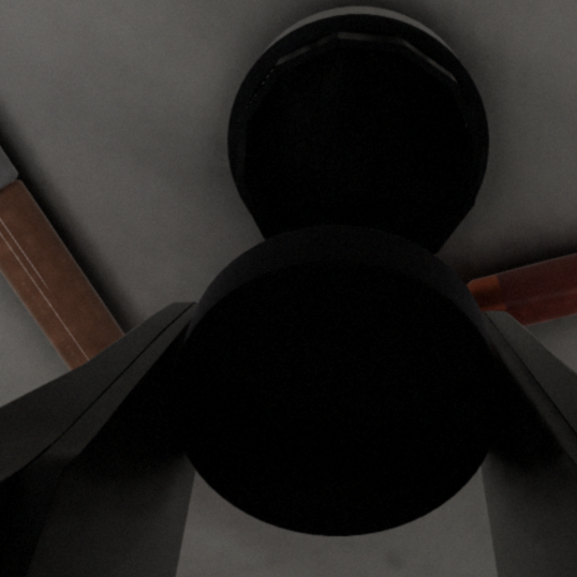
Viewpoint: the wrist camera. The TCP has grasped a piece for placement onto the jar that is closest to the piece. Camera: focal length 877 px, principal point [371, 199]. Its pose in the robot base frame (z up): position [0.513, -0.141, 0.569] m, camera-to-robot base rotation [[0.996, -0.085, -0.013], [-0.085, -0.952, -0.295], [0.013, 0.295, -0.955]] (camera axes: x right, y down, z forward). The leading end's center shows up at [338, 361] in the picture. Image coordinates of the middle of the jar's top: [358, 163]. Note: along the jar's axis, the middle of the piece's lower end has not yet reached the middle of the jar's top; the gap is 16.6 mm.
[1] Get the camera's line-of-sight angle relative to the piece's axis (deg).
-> 33°

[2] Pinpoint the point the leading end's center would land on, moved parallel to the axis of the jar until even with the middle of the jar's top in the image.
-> [340, 316]

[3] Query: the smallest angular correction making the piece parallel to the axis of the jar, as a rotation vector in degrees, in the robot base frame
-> [-6, 1, 0]

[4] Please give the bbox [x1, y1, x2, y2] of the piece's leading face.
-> [188, 223, 489, 481]

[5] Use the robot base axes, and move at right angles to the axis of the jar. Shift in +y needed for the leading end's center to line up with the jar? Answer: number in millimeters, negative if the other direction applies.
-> +27

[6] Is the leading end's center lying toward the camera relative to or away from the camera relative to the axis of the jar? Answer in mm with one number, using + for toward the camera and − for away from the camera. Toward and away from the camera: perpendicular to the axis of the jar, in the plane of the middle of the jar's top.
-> -28

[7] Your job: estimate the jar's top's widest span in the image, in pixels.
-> 248 px

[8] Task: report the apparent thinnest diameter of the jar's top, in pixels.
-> 236 px

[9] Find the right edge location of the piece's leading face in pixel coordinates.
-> [489, 365]

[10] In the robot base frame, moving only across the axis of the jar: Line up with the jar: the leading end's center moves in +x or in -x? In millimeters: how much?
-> +x, 6 mm

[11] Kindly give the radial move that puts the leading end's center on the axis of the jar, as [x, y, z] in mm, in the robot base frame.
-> [5.6, 27.3, 0.0]

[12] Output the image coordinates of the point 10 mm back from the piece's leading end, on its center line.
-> [337, 399]

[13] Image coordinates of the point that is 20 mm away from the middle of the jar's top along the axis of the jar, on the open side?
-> [358, 199]

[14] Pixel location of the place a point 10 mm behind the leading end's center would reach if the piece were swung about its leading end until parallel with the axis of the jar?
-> [337, 393]

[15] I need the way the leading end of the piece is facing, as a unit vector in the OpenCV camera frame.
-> [-0.01, -0.39, 0.92]

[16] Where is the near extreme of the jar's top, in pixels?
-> [362, 37]

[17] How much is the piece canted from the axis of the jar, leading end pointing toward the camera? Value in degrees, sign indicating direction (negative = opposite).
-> +6

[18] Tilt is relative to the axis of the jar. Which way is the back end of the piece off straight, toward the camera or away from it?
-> Away from the camera, by 6°.
